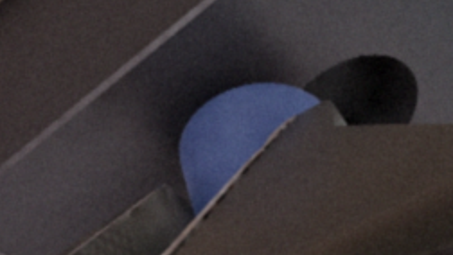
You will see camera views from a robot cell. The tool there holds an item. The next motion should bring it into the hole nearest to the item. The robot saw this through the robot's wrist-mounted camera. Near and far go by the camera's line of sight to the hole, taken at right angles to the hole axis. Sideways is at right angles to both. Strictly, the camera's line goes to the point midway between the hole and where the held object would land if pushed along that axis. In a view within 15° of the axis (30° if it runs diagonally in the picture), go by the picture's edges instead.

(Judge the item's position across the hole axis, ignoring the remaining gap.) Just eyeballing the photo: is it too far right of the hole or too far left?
It's too far left.

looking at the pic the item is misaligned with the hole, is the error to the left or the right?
to the left

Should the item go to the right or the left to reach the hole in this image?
The right

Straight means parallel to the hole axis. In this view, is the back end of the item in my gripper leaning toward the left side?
Yes

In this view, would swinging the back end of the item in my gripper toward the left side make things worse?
Yes

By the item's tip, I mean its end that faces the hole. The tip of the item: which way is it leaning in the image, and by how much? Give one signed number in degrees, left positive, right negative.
-12°

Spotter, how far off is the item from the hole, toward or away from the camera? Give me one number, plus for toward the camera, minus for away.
+11.2 mm

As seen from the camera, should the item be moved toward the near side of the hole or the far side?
far

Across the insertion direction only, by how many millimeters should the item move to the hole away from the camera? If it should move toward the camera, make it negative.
+11.2 mm

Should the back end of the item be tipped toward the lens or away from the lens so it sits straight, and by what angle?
Away from the lens, 9°

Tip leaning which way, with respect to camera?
Away from the camera.
